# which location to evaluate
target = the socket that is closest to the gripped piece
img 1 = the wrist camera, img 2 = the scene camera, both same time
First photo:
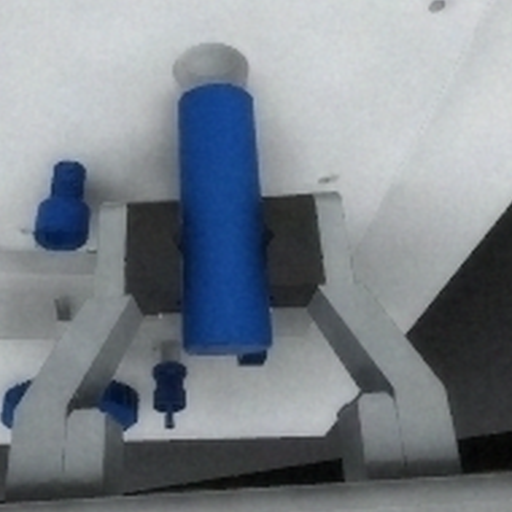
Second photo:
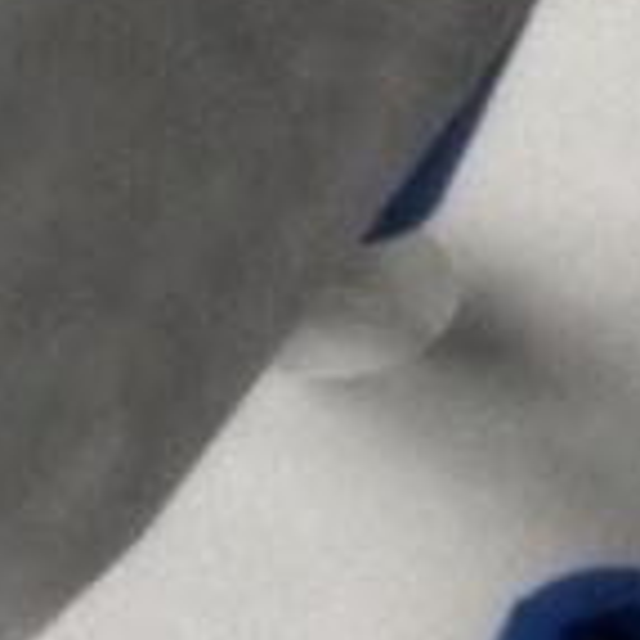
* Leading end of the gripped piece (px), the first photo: [215, 101]
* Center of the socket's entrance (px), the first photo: [211, 72]
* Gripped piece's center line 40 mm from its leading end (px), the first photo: [225, 297]
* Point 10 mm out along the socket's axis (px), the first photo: [213, 105]
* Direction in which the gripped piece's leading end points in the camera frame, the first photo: [-0.05, -0.88, 0.47]
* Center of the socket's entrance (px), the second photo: [318, 279]
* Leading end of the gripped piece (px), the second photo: [319, 144]
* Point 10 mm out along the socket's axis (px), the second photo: [328, 149]
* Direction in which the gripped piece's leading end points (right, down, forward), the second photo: [-0.30, 0.58, 0.76]
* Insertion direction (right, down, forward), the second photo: [-0.07, 0.69, 0.72]
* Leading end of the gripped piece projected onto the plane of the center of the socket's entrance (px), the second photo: [310, 269]
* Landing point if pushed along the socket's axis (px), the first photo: [213, 69]
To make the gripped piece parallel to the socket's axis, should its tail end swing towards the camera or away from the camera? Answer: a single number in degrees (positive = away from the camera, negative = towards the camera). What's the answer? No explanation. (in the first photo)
-15
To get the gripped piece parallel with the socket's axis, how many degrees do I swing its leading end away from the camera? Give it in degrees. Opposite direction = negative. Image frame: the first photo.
+15
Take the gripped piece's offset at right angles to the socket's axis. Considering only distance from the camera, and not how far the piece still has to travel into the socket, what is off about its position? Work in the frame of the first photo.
It is too close to the camera
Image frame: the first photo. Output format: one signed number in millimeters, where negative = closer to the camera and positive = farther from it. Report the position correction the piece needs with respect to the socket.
0.8
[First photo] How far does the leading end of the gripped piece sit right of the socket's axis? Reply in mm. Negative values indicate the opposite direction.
+0.6
